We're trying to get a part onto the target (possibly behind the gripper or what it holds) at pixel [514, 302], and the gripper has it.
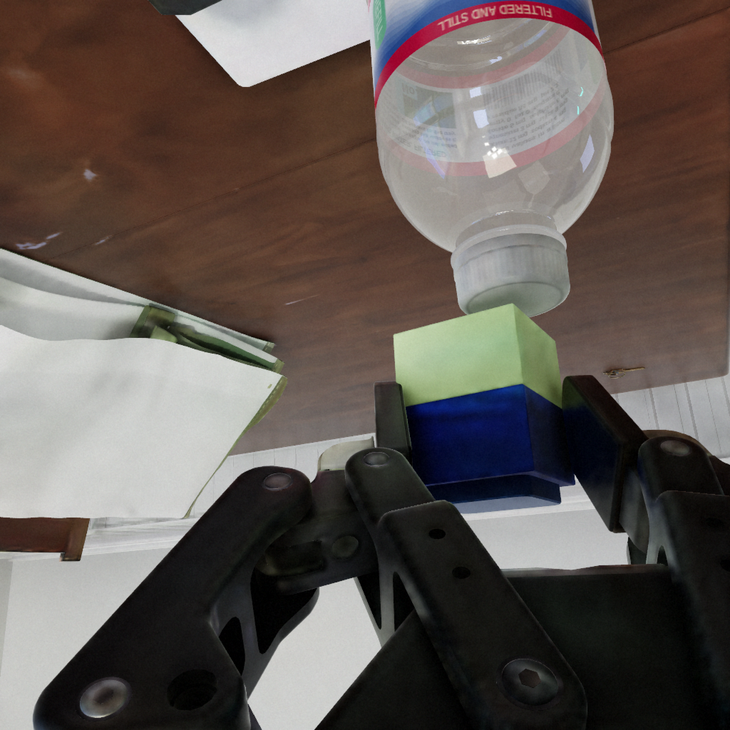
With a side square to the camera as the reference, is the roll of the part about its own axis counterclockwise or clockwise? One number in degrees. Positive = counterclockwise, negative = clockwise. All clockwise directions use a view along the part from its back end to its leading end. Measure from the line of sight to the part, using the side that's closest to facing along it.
21

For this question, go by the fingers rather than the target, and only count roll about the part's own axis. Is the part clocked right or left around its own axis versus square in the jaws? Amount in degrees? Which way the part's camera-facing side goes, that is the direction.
32 deg left

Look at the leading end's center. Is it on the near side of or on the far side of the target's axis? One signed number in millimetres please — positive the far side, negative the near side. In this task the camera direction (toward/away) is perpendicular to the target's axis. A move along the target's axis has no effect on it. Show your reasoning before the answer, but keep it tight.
Leading end at (476, 337), target at (514, 302)
Gap along the axis ≈ 6.0 mm
Pushed straight on, it lands at (473, 315)
Its miss has a component of 7.7 px to the far side
Scale that way ≈ 1.47 px/mm
Offset = 7.7 / 1.47 = 5.2 mm
So: 5.2

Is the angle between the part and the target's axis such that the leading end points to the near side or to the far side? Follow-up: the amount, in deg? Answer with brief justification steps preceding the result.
Leading end at (476, 337)
30 mm back along its center line: (488, 451)
If it were straight, that would be at (489, 451)
The difference has a component of 0.1 px to the near side
At about 0.74 px/mm, that's 0.1 / 0.74 = 0.1 mm
Its back end leans asin(0.1 / 30) = 0° that way
So: 0 deg

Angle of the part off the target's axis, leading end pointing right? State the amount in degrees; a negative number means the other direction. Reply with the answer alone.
1

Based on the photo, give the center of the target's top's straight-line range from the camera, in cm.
17.1 cm

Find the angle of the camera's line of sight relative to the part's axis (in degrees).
70

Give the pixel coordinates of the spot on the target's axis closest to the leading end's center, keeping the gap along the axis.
(517, 324)

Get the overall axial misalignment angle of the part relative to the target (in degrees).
1
